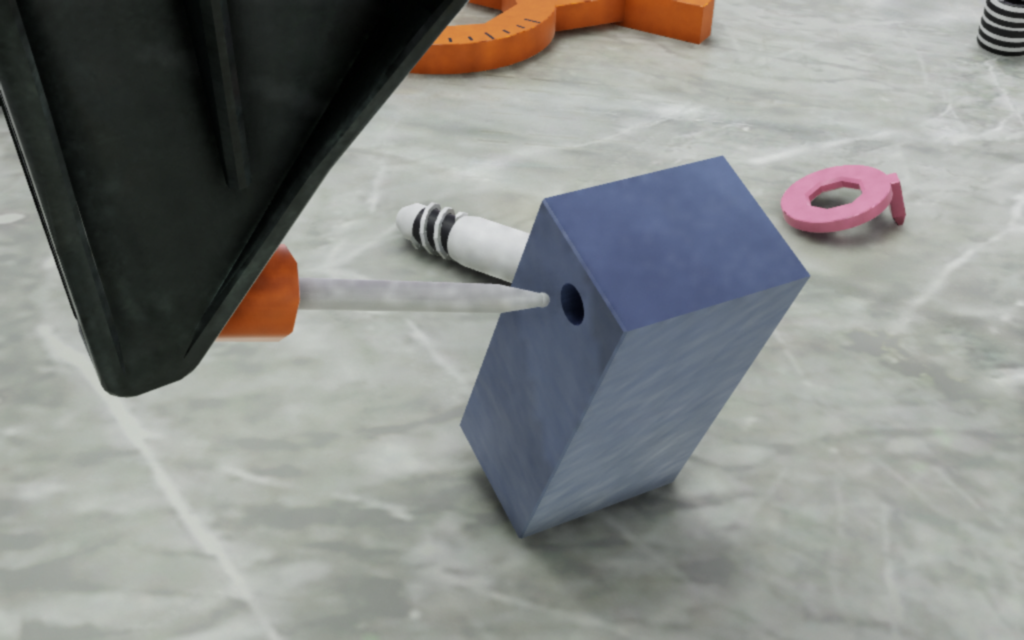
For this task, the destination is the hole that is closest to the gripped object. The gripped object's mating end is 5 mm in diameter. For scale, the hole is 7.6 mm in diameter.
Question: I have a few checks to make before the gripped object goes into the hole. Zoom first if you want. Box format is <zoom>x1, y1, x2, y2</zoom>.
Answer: <zoom>360, 170, 610, 420</zoom>
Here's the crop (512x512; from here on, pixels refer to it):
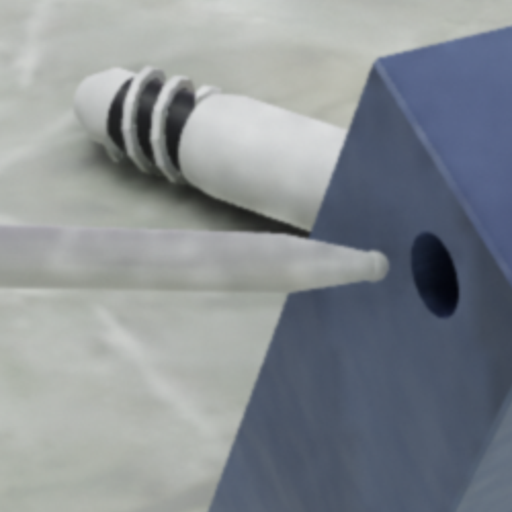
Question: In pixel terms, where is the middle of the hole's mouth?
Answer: (434, 275)
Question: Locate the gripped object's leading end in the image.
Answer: (386, 266)
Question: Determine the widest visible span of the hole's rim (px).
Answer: 90
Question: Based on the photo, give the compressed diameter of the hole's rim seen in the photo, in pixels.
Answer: 42
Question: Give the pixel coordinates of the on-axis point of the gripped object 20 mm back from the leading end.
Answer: (176, 261)
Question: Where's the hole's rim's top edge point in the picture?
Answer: (422, 232)
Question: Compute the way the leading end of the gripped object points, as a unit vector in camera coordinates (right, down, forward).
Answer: [0.86, 0.01, 0.51]
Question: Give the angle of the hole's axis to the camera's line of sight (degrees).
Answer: 61.6
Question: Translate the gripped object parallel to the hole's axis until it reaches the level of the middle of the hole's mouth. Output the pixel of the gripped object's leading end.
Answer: (427, 254)
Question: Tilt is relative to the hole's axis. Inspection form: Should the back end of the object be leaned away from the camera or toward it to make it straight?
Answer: The back end should be leaned 6.0° away from the camera.
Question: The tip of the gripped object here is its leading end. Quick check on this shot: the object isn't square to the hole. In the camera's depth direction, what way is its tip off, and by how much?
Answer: Away from the camera, 6.0°
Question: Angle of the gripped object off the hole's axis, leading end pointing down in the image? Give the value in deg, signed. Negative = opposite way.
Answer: +14.5
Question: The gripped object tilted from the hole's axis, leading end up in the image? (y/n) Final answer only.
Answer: No
